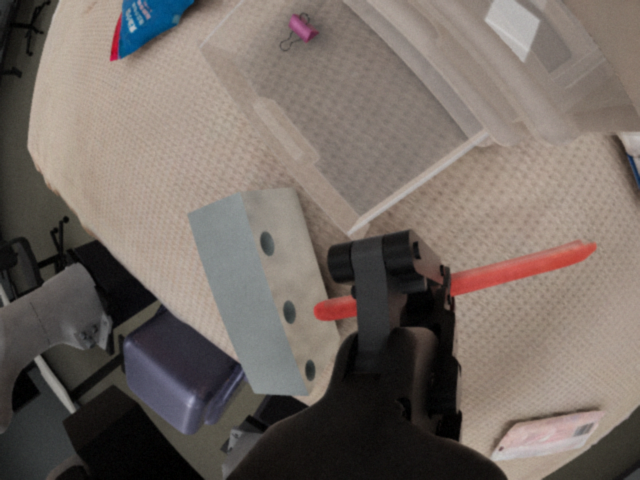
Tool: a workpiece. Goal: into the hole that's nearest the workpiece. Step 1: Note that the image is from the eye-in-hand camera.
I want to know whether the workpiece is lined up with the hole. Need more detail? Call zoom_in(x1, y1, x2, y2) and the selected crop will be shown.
zoom_in(280, 260, 380, 360)
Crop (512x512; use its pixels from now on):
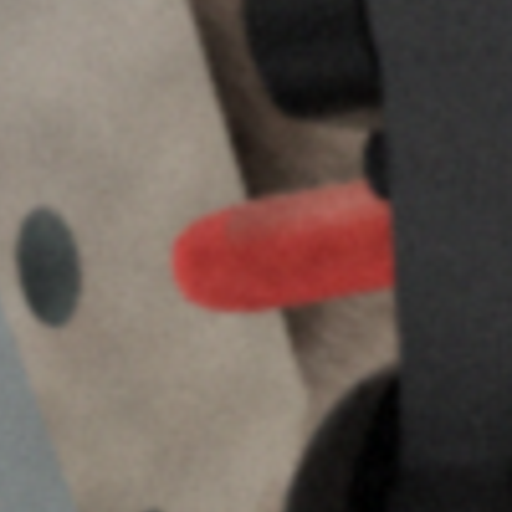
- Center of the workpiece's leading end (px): (186, 267)
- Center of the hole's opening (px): (49, 267)
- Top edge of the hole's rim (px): (42, 205)
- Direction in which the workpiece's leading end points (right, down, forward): [-0.91, 0.23, 0.35]
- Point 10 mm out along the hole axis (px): (112, 259)
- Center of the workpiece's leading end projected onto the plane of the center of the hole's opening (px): (57, 283)
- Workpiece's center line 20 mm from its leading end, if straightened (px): (324, 248)

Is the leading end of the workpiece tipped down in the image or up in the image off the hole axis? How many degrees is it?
Down, 1°

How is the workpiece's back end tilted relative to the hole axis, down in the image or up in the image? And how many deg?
Up, 1°

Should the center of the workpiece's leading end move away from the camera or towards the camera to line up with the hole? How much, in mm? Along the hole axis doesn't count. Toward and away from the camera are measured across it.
Towards, 1.5 mm
